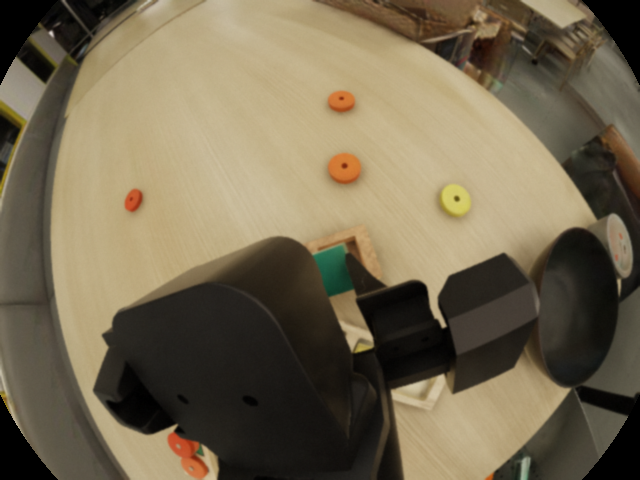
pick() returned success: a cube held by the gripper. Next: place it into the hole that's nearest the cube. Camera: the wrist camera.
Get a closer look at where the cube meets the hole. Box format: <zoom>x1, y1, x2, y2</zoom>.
<zoom>240, 200, 370, 330</zoom>
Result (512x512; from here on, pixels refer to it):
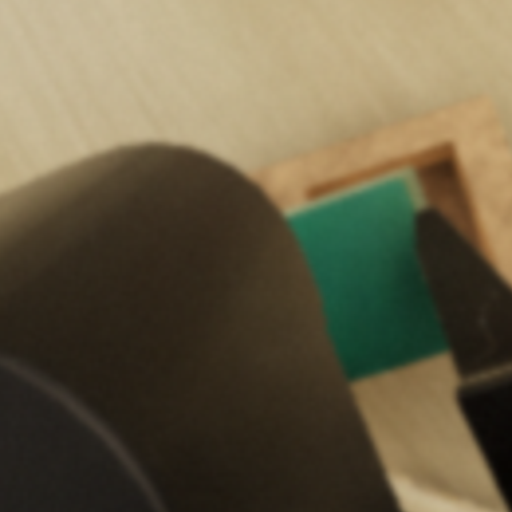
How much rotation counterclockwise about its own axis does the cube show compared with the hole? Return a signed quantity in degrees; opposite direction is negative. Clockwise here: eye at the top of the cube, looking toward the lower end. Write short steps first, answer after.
Across its lower end, its midline runs from (333, 192) to (388, 340)
Matched to the hole, that would run from (334, 192) to (387, 340)
So it's rolled about 0°
=> 0
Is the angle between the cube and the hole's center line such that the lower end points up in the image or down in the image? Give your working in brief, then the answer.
Lower end at (361, 267)
20 mm back along its center line: (346, 288)
If it were straight, that would be at (353, 251)
The difference has a component of 36.4 px down in the image
At about 5.5 px/mm, that's 36.4 / 5.5 = 6.6 mm
Its top leans asin(6.6 / 20) = 19° that way, so its lower end points up in the image
=> Up
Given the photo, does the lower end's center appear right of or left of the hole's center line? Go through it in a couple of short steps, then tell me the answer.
Lower end at (361, 267), hole at (401, 236)
Gap along the axis ≈ 18.8 mm
Pushed straight in, it lands at (367, 280)
Its miss has a component of 34.3 px left
Scale that way ≈ 4.55 px/mm
Offset = 34.3 / 4.55 = 7.5 mm
=> Left
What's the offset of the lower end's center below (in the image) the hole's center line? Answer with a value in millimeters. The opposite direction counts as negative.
9.6
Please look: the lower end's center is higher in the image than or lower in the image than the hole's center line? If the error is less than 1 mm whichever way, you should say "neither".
Lower
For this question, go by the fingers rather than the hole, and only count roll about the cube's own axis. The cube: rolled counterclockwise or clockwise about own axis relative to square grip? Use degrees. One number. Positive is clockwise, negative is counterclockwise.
0
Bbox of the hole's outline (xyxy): [302, 140, 503, 334]
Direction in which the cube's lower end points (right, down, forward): [0.18, -0.08, 0.98]
